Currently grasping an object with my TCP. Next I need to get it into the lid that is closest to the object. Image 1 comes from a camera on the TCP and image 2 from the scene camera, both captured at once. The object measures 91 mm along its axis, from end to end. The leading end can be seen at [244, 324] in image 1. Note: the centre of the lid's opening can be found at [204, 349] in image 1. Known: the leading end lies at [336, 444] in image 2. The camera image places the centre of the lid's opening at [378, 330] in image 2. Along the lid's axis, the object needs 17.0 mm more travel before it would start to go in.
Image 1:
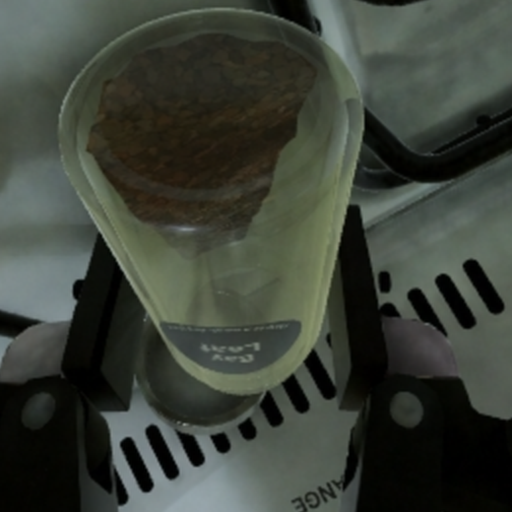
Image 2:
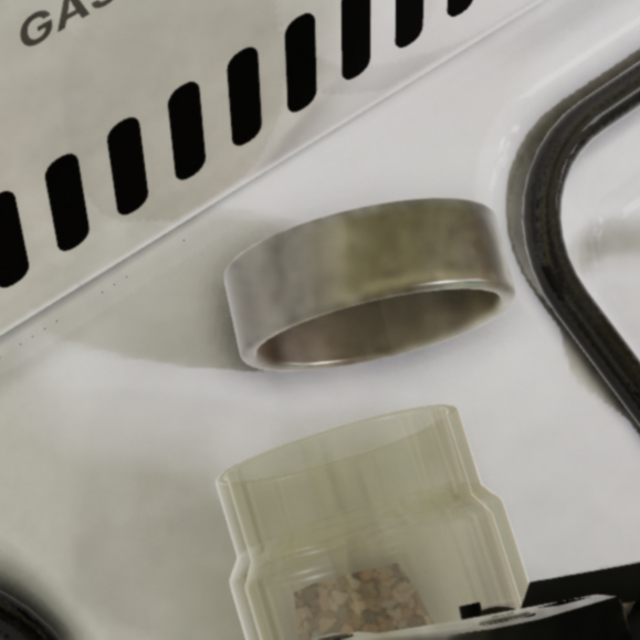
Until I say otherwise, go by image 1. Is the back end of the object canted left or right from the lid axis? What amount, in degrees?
left, 5 degrees
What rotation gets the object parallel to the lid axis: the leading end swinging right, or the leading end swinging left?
left
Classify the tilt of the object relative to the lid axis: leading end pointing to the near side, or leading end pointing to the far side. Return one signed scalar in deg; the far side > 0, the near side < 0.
1
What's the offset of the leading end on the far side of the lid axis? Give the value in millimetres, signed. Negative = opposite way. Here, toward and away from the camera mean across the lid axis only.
1.6
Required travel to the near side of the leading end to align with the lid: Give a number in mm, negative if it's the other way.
1.6
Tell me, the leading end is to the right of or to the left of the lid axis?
right
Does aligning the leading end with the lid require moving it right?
no
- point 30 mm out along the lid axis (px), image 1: [201, 313]
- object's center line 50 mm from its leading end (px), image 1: [230, 239]
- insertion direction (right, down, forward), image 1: [-0.05, 0.60, 0.80]
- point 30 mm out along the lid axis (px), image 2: [423, 519]
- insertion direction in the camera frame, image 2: [-0.21, -0.94, 0.25]
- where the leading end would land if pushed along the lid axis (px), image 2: [311, 337]
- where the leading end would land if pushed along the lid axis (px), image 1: [242, 343]
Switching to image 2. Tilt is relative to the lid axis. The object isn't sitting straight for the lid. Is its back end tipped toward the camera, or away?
Away
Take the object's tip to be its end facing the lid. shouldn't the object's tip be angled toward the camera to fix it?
no
